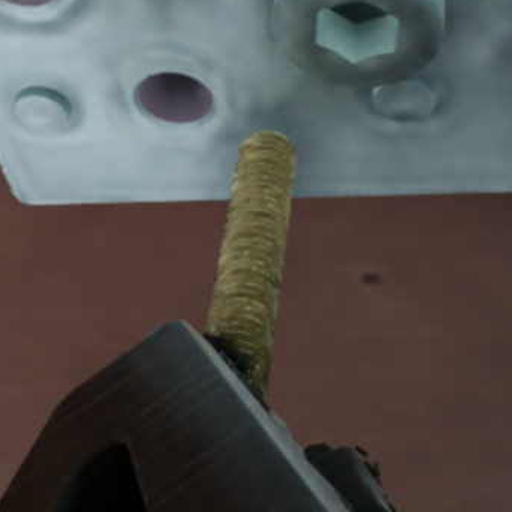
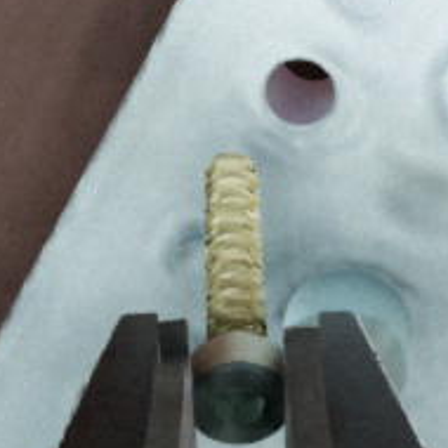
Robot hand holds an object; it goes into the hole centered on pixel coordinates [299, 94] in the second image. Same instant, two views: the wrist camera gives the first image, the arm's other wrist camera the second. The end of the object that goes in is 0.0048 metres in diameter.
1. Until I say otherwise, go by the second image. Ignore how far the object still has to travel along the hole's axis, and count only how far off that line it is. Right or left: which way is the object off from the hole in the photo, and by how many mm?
Left, 3.9 mm

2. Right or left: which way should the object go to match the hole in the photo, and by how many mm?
Right, 3.9 mm

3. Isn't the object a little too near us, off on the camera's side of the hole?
No

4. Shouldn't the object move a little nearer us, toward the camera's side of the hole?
Yes

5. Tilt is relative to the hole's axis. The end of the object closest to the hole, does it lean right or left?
It leans left.

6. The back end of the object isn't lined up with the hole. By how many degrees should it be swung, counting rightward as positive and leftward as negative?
-11°

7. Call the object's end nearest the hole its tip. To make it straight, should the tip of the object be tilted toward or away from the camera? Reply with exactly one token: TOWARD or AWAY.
AWAY

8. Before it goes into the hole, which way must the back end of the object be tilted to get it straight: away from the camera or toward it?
The back end must be tilted 5° toward the camera.

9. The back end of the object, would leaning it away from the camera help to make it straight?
No
